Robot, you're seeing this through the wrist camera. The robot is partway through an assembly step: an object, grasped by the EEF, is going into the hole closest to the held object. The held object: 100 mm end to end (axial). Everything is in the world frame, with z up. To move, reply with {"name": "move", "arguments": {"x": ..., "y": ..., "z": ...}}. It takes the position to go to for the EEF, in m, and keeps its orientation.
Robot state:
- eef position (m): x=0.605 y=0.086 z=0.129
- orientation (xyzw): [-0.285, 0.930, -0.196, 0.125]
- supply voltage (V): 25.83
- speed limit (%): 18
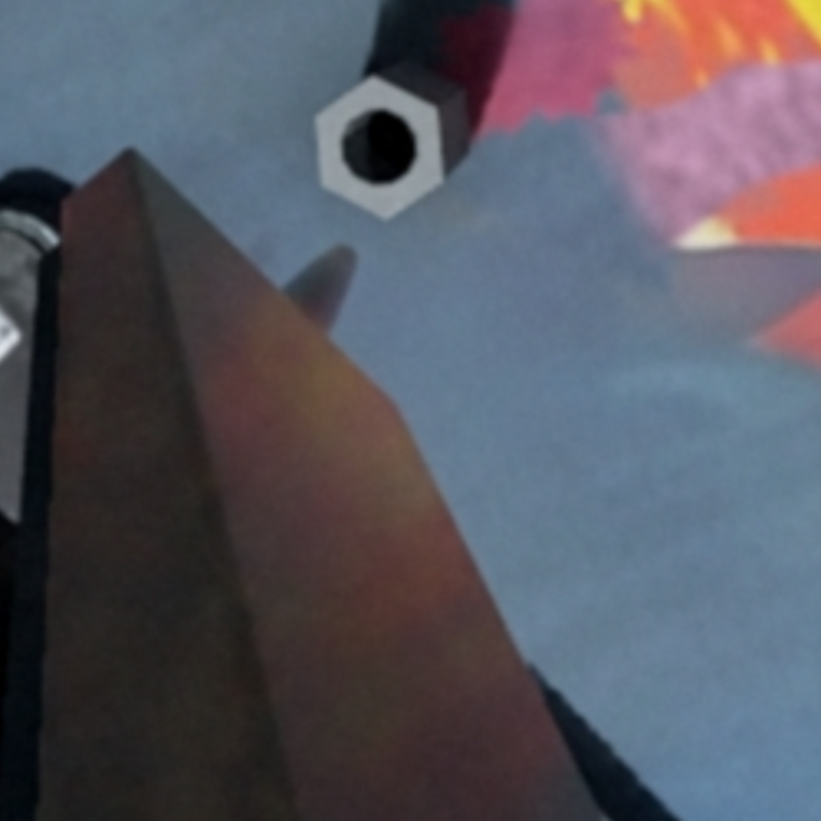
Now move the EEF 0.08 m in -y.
{"name": "move", "arguments": {"x": 0.605, "y": 0.006, "z": 0.129}}
